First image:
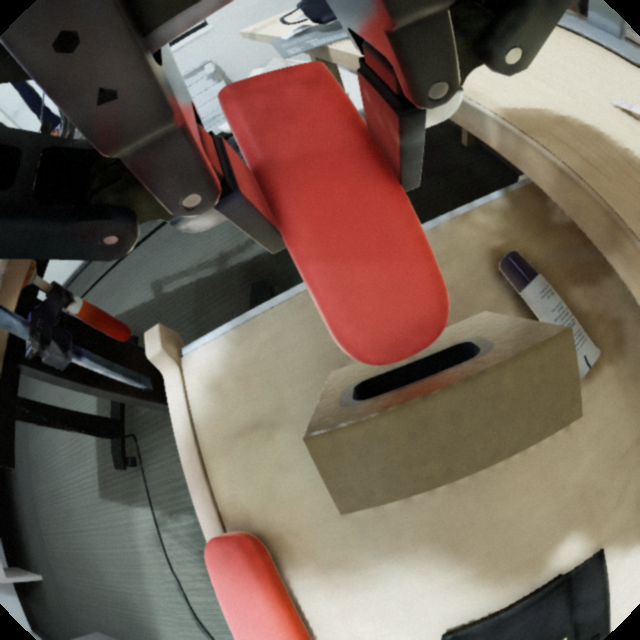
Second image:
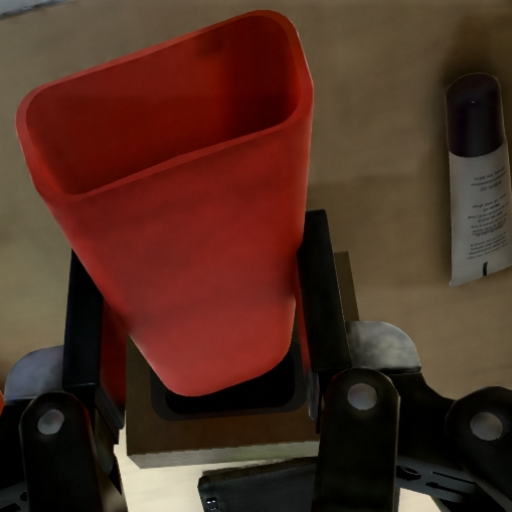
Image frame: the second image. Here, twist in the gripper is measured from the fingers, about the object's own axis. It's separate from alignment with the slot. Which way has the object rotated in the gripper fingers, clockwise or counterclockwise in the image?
Counterclockwise
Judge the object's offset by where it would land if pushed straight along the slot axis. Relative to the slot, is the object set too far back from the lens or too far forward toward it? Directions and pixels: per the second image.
Too far back from the lens, 3.6 mm.
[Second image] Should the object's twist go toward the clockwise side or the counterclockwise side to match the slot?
clockwise
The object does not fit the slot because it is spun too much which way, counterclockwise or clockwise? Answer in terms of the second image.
counterclockwise
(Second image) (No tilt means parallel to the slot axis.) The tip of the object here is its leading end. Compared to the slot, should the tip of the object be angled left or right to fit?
Left.
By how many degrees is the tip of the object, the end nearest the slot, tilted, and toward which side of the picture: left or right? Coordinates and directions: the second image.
2° to the right
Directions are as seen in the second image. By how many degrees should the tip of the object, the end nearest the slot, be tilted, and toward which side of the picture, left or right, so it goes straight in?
2° to the left
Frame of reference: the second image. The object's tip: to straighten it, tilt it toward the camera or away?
Away, by 3°.
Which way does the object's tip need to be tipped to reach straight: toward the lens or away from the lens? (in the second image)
Away from the lens, by 3°.
